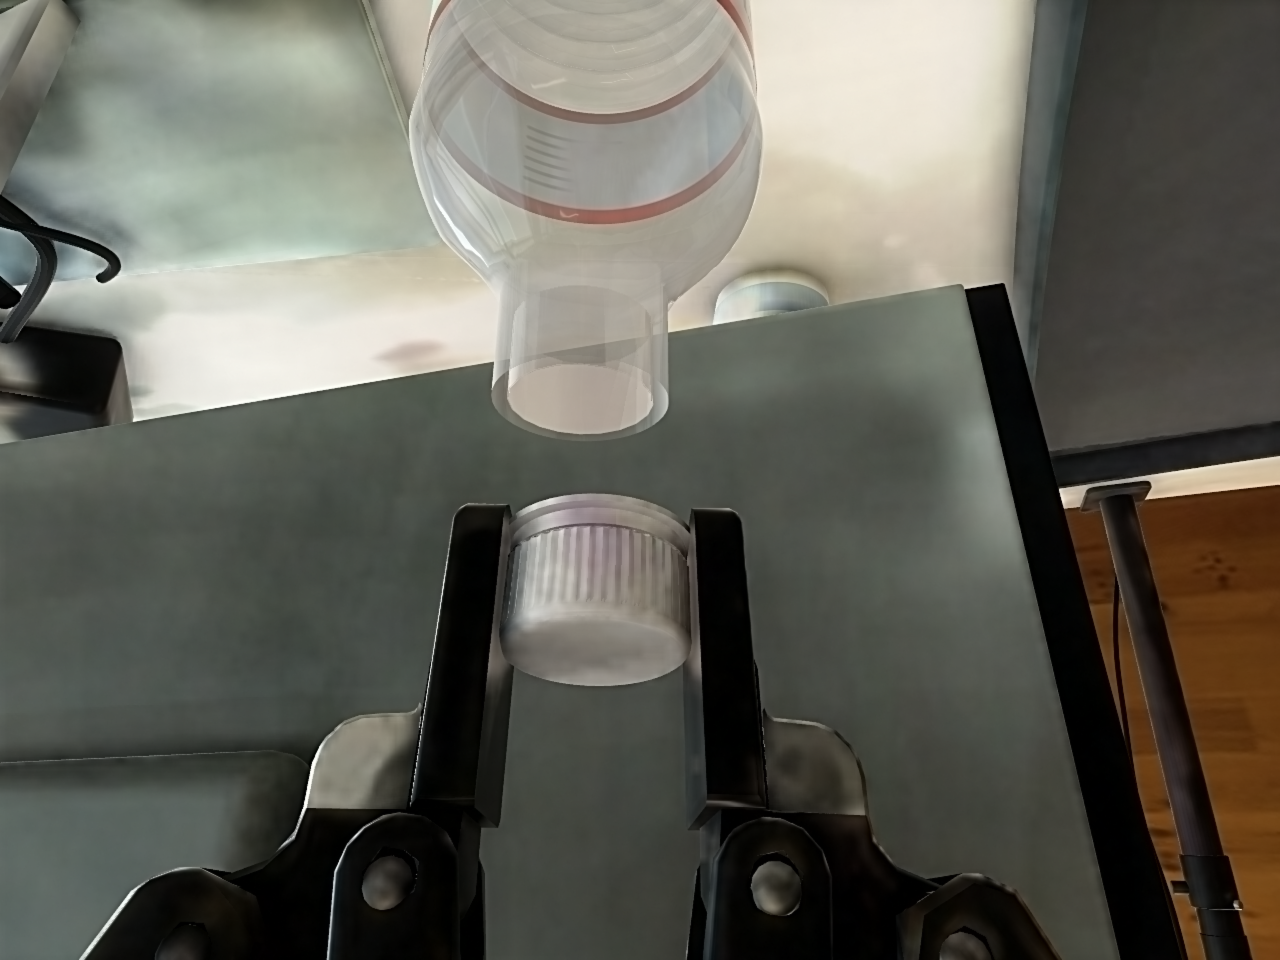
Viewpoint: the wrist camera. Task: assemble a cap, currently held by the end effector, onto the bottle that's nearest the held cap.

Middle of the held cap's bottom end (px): [598, 543]
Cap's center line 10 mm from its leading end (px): [595, 608]
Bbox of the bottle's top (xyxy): [507, 364, 653, 434]
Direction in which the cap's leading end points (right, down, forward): [0.00, -0.83, 0.56]
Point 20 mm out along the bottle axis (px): [576, 526]
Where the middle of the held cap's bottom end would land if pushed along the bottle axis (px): [601, 401]
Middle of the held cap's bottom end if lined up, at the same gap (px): [575, 544]

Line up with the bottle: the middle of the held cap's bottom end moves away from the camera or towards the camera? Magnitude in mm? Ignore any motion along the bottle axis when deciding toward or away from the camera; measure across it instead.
0.4 mm away

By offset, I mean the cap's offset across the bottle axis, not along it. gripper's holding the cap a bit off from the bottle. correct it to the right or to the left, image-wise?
to the left

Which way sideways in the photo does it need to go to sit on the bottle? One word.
left

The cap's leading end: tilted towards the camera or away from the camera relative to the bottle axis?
Away

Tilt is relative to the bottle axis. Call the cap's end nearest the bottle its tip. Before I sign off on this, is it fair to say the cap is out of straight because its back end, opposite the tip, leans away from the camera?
No

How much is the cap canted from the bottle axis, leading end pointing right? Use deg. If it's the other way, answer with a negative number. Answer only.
1
